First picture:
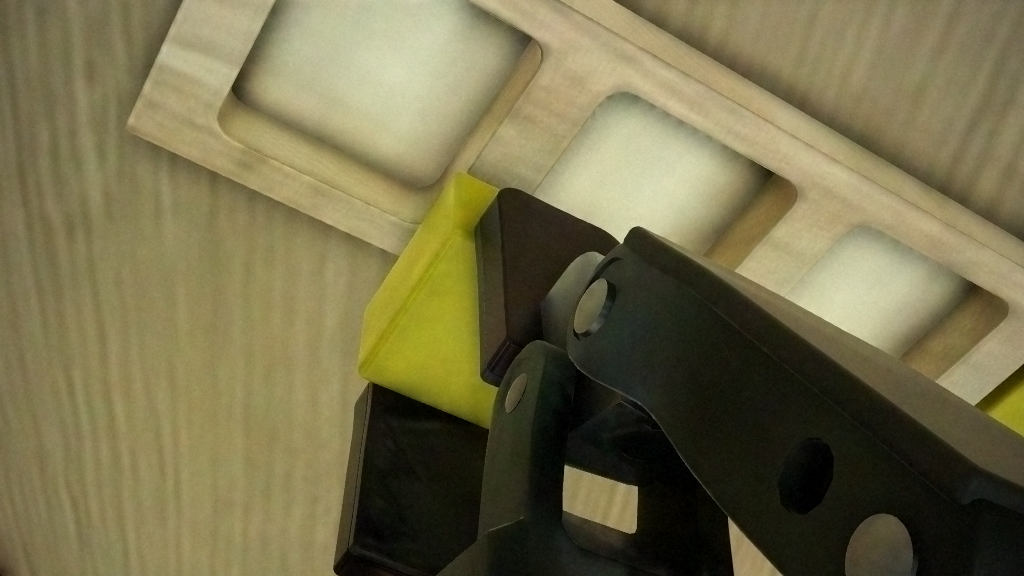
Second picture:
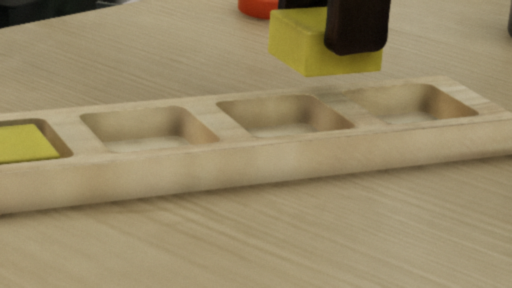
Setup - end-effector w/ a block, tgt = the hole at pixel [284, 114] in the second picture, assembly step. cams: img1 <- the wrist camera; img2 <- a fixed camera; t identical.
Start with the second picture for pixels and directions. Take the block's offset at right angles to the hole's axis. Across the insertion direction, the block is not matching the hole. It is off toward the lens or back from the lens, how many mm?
Back from the lens, 23 mm.
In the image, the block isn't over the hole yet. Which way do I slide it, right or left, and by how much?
Left, 13 mm
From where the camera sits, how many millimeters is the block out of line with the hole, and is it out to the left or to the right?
13 mm, to the right
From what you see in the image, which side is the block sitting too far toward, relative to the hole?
The right
